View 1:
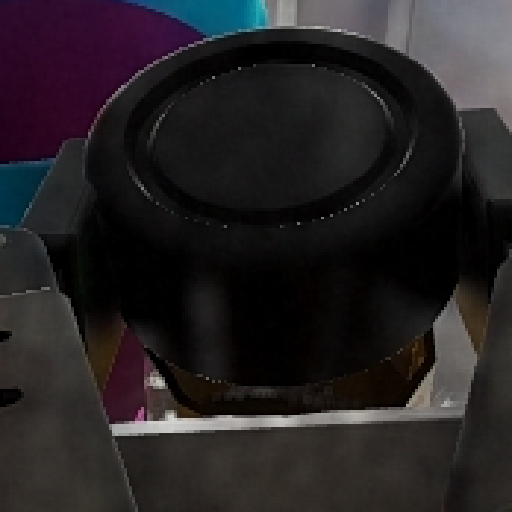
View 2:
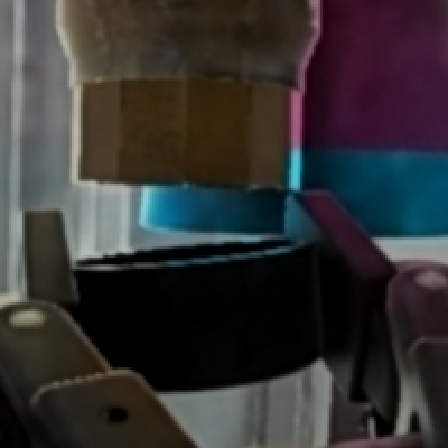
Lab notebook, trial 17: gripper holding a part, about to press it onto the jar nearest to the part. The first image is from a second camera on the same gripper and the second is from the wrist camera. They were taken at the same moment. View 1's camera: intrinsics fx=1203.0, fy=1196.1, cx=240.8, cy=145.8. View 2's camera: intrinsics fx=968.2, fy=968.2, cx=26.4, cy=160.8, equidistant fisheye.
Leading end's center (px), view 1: (284, 250)
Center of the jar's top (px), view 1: (288, 323)
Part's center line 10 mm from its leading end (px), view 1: (277, 191)
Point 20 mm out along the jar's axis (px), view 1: (295, 206)
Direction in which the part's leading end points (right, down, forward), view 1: [0.11, 0.77, 0.63]
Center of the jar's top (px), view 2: (186, 187)
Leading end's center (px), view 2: (186, 252)
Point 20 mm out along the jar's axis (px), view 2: (181, 307)
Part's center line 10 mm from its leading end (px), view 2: (191, 311)
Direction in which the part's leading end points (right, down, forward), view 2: [-0.09, -0.99, 0.04]
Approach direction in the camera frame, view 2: [0.03, -1.00, 0.02]
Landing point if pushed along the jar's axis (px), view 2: (189, 187)
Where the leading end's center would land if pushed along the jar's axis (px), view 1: (281, 312)
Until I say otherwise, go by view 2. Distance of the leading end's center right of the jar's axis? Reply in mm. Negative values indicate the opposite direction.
0.5
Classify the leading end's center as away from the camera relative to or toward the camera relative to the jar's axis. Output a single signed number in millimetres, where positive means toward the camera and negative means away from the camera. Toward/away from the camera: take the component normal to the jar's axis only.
-2.1
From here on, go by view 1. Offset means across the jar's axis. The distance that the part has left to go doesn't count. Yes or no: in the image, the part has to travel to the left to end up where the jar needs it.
No
